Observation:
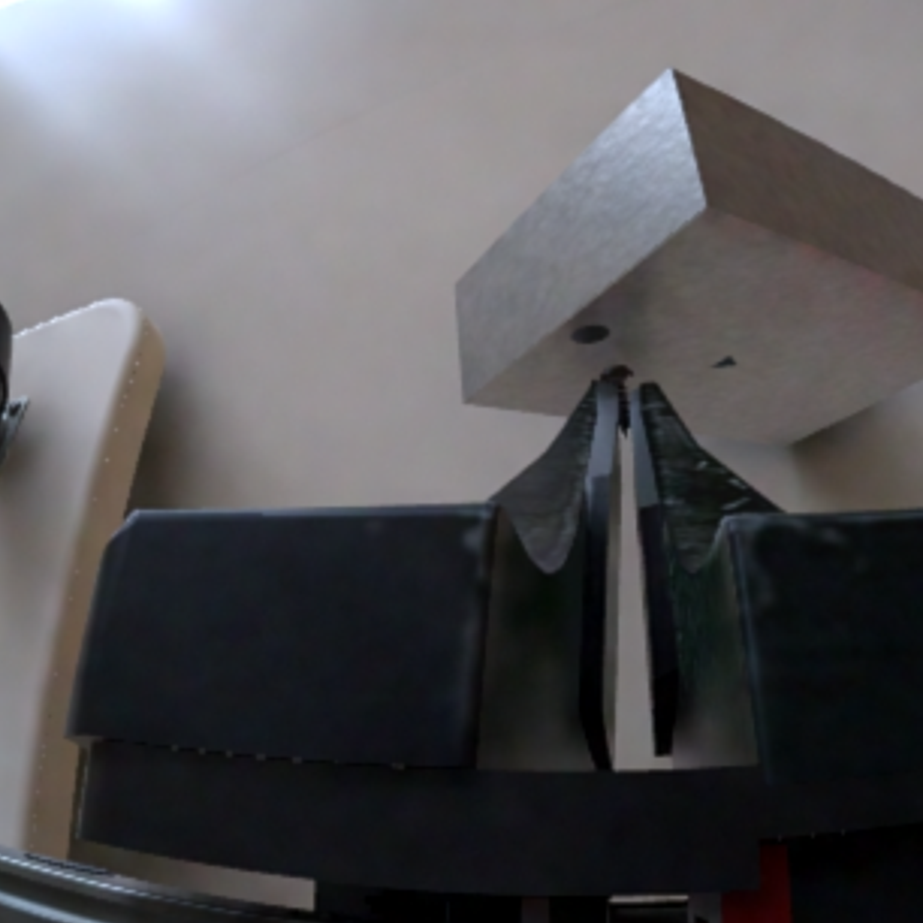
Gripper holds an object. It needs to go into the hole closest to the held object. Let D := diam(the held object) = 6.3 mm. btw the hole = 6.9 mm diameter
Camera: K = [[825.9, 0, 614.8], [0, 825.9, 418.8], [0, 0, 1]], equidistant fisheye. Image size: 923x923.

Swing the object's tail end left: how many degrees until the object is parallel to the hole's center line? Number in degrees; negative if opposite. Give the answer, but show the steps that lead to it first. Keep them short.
Leading end at (614, 367)
10 mm back along its center line: (623, 422)
If it were straight, that would be at (623, 419)
The difference has a component of 0.2 px right
At about 5.68 px/mm, that's 0.2 / 5.68 = 0.0 mm
Its tail end leans asin(0.0 / 10) = 0° that way
Answer: 0
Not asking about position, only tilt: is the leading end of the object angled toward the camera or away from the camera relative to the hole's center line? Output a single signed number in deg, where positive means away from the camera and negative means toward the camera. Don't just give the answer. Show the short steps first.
If it were straight, the object would be seen about 66° from end-on
It's seen about 78° from end-on
Its tail end leans 78 - 66 = 12° away from the camera, so its leading end points toward the camera
Answer: -12
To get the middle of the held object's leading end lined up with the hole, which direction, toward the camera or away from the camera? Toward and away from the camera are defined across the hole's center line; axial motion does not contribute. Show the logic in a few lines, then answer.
Leading end at (614, 367), hole at (590, 334)
Gap along the axis ≈ 3.4 mm
Pushed straight in, it lands at (612, 351)
Its miss has a component of 19.8 px away from the camera
Scale that way ≈ 2.47 px/mm
Offset = 19.8 / 2.47 = 8.0 mm
Answer: Toward
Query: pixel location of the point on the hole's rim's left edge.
(570, 337)
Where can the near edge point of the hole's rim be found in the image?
(588, 325)
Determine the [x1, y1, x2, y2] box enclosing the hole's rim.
[570, 324, 610, 343]
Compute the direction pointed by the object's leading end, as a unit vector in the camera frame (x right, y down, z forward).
[-0.16, -0.98, 0.14]
